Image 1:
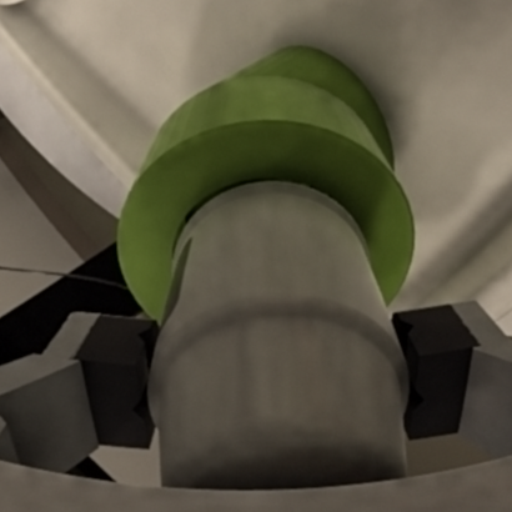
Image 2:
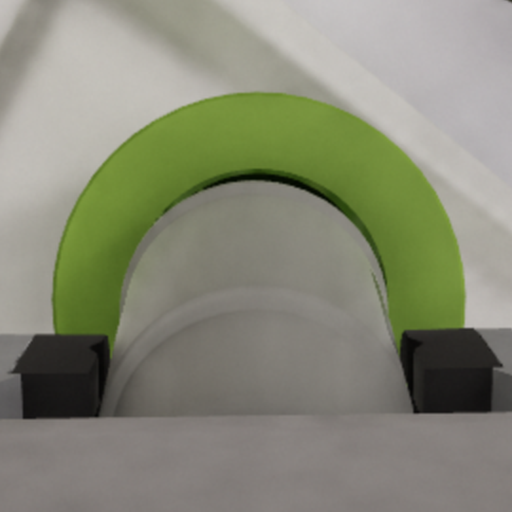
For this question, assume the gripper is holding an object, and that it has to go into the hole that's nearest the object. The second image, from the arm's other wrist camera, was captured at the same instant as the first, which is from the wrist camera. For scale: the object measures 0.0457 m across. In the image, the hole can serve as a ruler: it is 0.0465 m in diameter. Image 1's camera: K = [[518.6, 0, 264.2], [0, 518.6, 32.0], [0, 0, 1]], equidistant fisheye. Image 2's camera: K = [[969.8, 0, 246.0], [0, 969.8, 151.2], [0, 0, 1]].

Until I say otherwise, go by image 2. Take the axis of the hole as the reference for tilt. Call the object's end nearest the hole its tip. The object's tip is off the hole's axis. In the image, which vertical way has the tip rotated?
Up
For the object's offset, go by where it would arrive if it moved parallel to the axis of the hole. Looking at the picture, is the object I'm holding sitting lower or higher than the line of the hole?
lower
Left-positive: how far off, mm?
1 mm
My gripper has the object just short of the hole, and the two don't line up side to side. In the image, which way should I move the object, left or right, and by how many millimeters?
Right, 1 mm
